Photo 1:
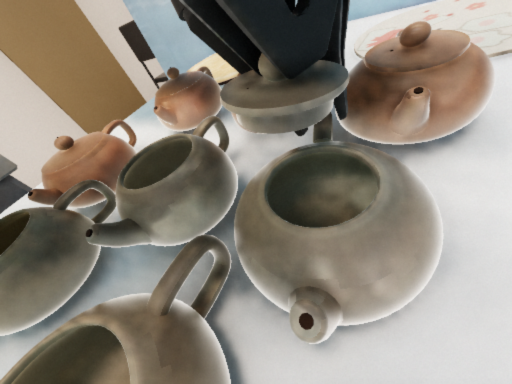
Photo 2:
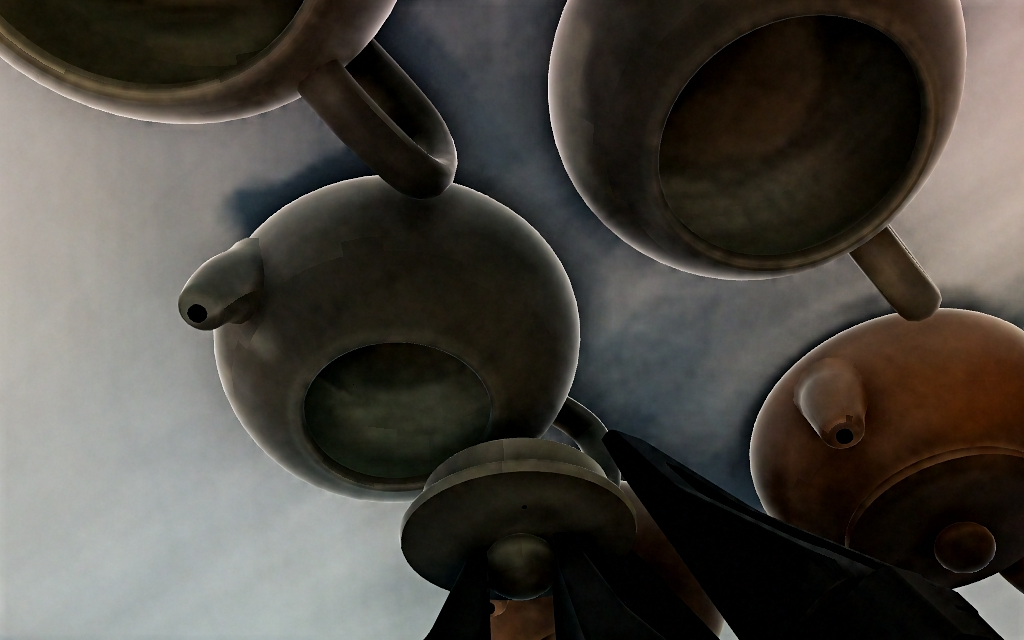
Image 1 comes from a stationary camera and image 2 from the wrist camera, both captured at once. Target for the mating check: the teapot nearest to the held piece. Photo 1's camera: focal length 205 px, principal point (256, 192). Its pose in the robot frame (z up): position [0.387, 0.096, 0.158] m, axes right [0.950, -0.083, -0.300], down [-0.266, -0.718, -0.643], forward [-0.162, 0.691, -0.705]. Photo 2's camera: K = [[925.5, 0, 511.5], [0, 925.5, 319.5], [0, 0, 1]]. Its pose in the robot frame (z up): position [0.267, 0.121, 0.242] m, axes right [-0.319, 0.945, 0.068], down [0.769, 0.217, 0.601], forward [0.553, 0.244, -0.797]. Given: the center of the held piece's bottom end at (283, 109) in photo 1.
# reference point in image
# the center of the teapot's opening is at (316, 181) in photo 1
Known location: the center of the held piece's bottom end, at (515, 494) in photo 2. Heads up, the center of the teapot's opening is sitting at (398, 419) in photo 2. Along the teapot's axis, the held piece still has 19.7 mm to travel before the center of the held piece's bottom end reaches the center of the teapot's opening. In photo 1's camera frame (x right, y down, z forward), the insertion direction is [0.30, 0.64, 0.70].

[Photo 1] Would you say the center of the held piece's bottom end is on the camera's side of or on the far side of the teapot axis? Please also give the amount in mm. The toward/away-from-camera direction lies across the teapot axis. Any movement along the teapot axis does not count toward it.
far side, 22 mm

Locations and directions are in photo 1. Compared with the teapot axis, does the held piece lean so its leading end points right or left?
left

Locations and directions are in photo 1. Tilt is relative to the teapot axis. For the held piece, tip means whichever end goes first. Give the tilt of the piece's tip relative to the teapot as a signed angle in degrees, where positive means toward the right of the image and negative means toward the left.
-7°

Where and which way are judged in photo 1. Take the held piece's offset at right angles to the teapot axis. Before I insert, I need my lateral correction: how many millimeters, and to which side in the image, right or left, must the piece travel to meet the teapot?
7 mm, right

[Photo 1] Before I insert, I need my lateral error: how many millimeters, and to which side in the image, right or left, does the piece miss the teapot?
7 mm, left

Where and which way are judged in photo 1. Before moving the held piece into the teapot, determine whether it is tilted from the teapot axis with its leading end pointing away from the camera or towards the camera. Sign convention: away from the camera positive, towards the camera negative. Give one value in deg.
-3

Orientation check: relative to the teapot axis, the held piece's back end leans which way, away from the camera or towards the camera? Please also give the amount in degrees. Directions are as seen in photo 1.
away, 3°

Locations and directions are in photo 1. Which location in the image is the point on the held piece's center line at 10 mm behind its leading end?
(280, 81)

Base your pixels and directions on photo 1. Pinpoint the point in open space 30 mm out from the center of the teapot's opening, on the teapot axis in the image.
(306, 105)

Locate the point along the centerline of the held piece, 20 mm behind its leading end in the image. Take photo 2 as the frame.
(522, 587)

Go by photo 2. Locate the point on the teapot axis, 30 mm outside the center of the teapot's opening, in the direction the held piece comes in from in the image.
(393, 532)

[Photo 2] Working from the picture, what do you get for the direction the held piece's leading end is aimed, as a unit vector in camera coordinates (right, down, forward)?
[-0.05, -0.70, 0.71]

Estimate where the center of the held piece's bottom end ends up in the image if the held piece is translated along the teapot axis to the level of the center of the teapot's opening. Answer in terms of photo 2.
(509, 424)

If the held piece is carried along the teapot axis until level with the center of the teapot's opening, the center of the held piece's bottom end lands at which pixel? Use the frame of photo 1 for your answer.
(292, 149)
